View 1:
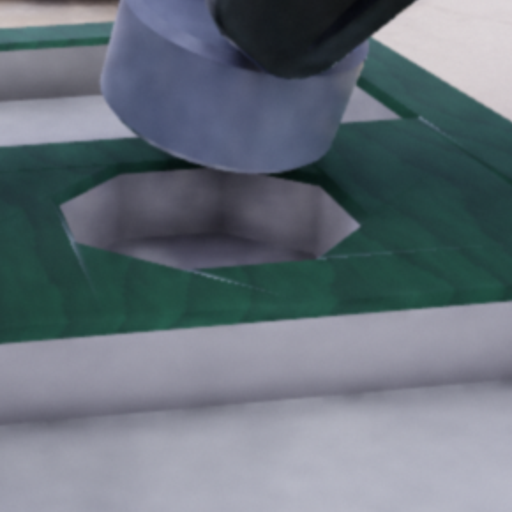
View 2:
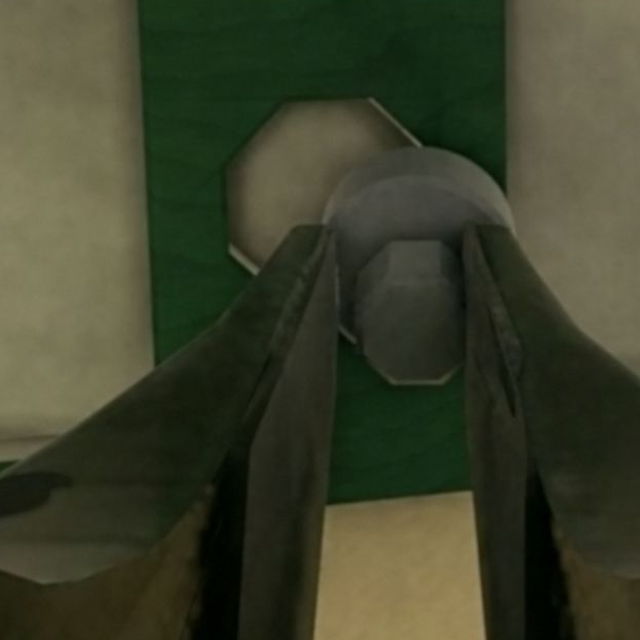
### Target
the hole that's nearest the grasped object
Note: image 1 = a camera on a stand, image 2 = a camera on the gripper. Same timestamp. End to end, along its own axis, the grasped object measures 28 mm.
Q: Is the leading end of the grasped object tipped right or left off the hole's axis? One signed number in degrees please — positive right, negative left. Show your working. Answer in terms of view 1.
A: Leading end at x=214, y=113
10 mm back along its center line: x=241, y=28
If it were straight, that would be at x=218, y=20
The difference has a component of 22.7 px right
At about 9.69 px/mm, that's 22.7 / 9.69 = 2.3 mm
Its tail end leans asin(2.3 / 10) = 13° that way, so its leading end points left
=> -13

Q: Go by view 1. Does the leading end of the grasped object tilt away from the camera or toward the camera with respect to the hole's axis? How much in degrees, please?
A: away, 10°

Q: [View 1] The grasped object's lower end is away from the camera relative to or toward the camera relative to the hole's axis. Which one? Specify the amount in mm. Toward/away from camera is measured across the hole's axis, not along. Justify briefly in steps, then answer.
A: View 1: leading end at x=214, y=113, hole at x=206, y=206
View 2: leading end at x=417, y=234, hole at x=332, y=204
Let g be the gap along the axis, d the offset away from view 1's camera, and s the offset to the right in view 1
s ≈ 0.4 mm
In view 1 it looks 10.1 mm out along the axis: 0.94 g + 0.35 d = 10.1
In view 2 it looks 10.4 mm out along the axis: 0.25 g + 0.77 d + 0.58 s = 10.4
Solving: g = 6.6 mm, d = 11.1 mm
=> away, 11.1 mm
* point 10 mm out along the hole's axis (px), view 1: x=210, y=112
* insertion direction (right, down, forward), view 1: [0.03, 0.88, 0.47]
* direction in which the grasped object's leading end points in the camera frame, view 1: [-0.17, 0.75, 0.64]
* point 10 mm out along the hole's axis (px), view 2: x=345, y=219
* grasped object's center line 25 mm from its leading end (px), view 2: x=416, y=321
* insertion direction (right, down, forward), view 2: [-0.18, -0.12, 0.98]
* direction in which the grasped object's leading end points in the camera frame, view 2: [0.06, -0.30, 0.95]
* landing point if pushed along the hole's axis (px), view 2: x=406, y=224
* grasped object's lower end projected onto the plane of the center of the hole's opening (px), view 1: x=211, y=171

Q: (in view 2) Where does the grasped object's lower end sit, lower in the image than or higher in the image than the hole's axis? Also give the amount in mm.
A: lower, 3.2 mm

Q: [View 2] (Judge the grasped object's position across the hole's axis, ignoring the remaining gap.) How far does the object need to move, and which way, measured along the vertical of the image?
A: 3.2 mm toward the top
